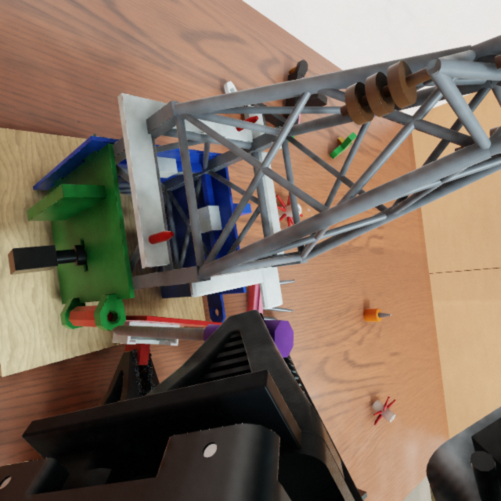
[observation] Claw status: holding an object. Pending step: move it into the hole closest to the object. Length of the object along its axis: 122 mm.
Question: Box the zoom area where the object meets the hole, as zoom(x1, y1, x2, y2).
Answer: zoom(60, 290, 160, 390)
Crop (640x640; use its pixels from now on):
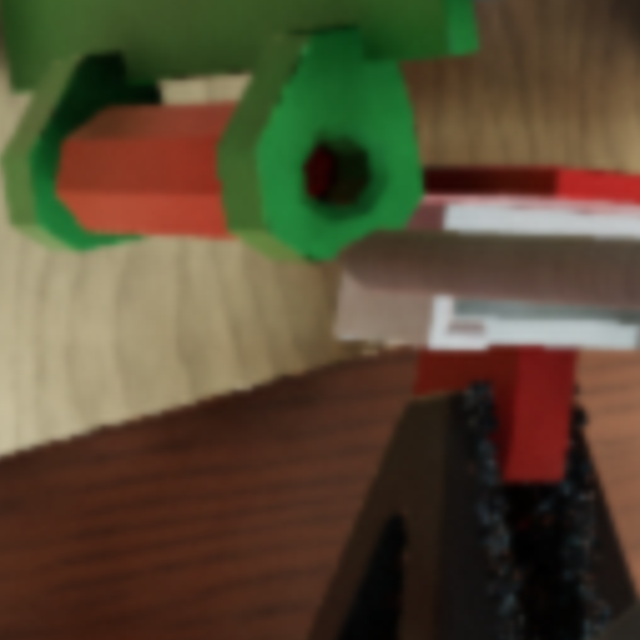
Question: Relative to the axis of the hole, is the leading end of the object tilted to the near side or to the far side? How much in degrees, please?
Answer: near side, 9°
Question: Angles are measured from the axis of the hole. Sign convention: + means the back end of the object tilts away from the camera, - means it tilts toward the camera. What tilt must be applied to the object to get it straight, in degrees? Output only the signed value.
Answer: -9
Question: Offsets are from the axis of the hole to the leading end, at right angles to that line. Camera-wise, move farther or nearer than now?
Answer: Farther
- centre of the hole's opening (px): [343, 171]
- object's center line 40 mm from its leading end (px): [618, 272]
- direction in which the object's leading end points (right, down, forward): [-0.80, 0.10, 0.59]
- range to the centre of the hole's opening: 25.0 cm
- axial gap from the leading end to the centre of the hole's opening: 4.1 mm
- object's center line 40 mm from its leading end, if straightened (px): [557, 268]
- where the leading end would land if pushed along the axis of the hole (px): [326, 257]
